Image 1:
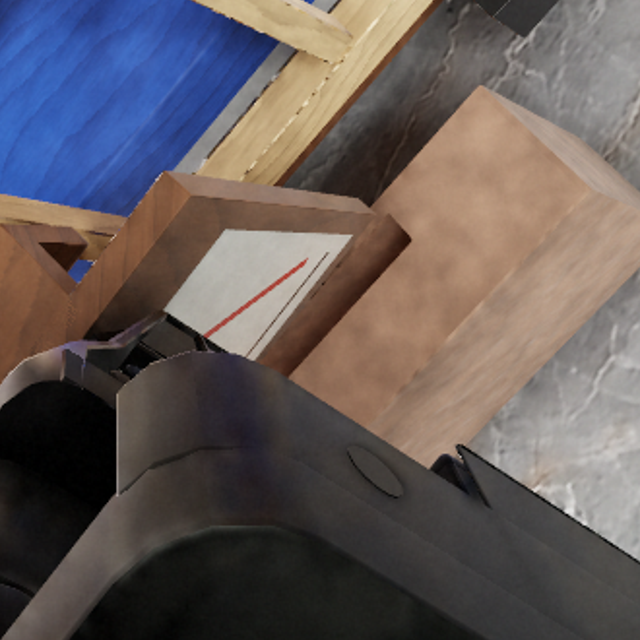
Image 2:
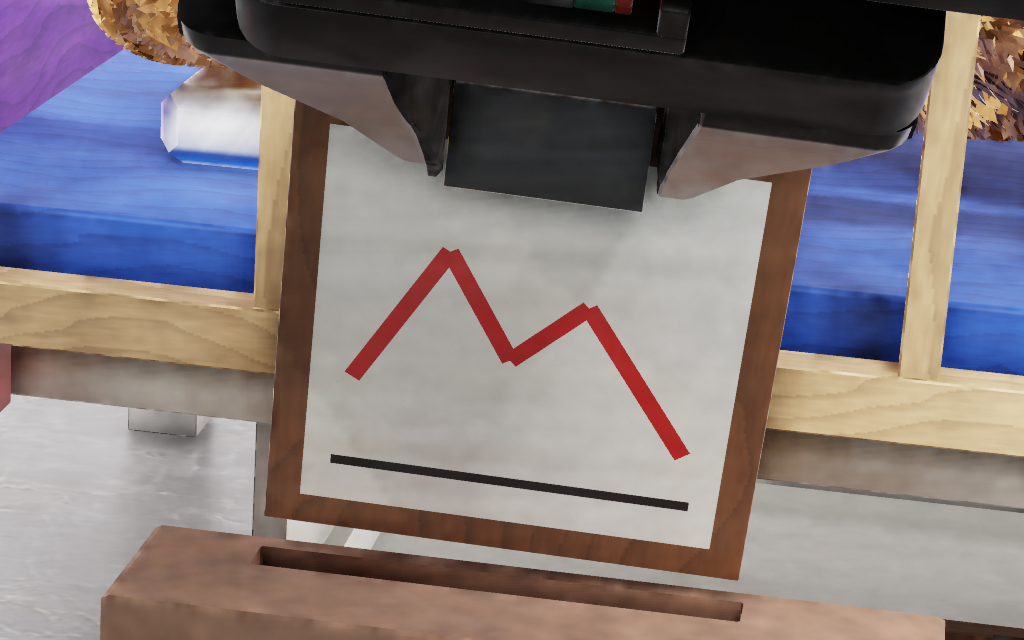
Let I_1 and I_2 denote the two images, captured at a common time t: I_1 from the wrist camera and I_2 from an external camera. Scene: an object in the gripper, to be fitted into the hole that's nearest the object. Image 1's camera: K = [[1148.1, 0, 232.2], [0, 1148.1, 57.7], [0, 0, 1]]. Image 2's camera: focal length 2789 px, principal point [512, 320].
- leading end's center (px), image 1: [255, 348]
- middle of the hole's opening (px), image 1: [278, 361]
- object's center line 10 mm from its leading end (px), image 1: [235, 352]
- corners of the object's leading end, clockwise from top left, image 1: [356, 198], [376, 215], [156, 494], [139, 475]
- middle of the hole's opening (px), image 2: [495, 583]
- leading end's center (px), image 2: [502, 540]
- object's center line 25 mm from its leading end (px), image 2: [520, 395]
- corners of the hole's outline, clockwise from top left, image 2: [261, 545], [743, 602], [739, 622], [249, 563]
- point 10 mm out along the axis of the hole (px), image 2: [500, 519]
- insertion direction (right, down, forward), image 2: [-0.06, 0.95, 0.30]
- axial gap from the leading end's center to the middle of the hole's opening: 6 mm
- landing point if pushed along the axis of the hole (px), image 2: [499, 576]
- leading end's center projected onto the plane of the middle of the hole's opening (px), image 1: [270, 349]

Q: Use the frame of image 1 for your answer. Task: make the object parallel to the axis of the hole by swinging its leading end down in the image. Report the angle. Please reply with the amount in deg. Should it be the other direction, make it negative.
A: 5

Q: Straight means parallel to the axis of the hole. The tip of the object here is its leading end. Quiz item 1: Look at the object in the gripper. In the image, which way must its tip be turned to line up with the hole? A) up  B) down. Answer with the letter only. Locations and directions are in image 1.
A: B

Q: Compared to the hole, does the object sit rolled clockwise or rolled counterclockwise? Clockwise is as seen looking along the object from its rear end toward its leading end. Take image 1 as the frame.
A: counterclockwise

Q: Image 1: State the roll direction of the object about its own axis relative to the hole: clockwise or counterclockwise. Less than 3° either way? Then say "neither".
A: counterclockwise

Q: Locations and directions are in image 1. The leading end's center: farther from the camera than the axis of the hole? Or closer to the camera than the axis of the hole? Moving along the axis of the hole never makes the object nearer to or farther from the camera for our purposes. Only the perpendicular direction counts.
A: farther

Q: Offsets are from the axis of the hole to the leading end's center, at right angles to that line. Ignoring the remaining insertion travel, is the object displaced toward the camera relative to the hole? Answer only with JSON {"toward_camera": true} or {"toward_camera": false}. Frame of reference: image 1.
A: {"toward_camera": false}

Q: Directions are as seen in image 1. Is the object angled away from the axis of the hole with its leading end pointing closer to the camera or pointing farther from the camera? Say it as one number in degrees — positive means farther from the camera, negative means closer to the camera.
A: 12

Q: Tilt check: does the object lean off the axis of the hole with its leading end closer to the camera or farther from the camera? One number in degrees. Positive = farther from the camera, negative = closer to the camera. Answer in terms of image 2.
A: 12

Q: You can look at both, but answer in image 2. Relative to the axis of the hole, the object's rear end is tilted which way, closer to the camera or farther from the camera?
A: closer
